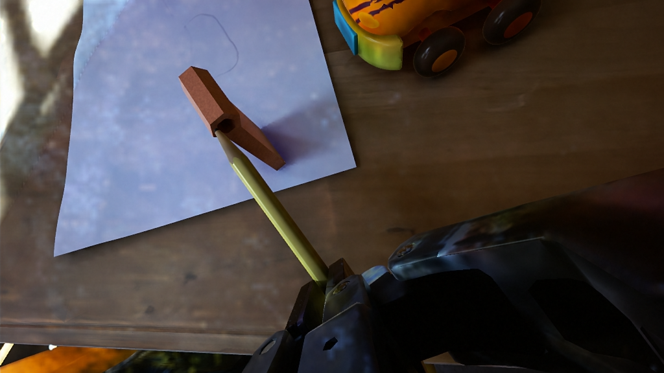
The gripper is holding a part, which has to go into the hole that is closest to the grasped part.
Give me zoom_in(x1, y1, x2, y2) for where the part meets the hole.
zoom_in(160, 120, 260, 220)
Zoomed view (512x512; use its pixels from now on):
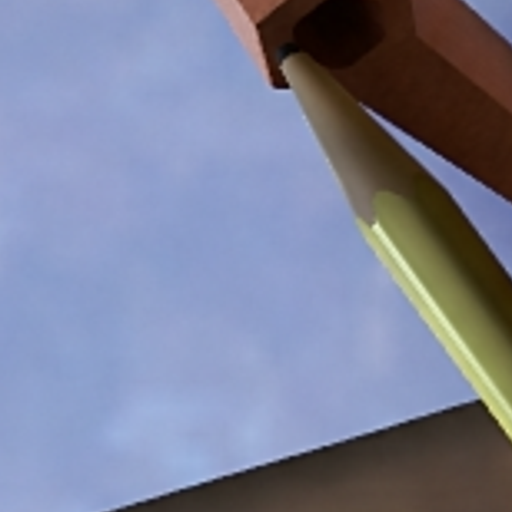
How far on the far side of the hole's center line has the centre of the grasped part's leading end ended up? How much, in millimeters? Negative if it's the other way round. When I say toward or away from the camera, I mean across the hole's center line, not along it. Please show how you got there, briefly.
Leading end at [282, 45], hole at [340, 32]
Gap along the axis ≈ 1.5 mm
Pushed straight in, it lands at [274, 32]
Its miss has a component of 31.4 px nearer to the camera
Scale that way ≈ 8.89 px/mm
Offset = 31.4 / 8.89 = 3.5 mm
Answer: -3.5
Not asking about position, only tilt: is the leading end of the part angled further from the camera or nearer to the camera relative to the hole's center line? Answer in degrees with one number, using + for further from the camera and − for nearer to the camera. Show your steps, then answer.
If it were straight, the part would be seen about 47° from end-on
It's seen about 66° from end-on
Its back end leans 66 - 47 = 19° further from the camera, so its leading end points nearer to the camera
Answer: -19
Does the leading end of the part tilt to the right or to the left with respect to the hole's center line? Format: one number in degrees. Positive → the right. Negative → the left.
-2
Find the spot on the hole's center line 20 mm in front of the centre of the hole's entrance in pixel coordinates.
[453, 196]
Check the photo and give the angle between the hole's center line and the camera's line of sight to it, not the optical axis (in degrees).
47°
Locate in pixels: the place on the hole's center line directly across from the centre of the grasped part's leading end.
[348, 44]
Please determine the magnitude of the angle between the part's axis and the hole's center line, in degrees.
19°
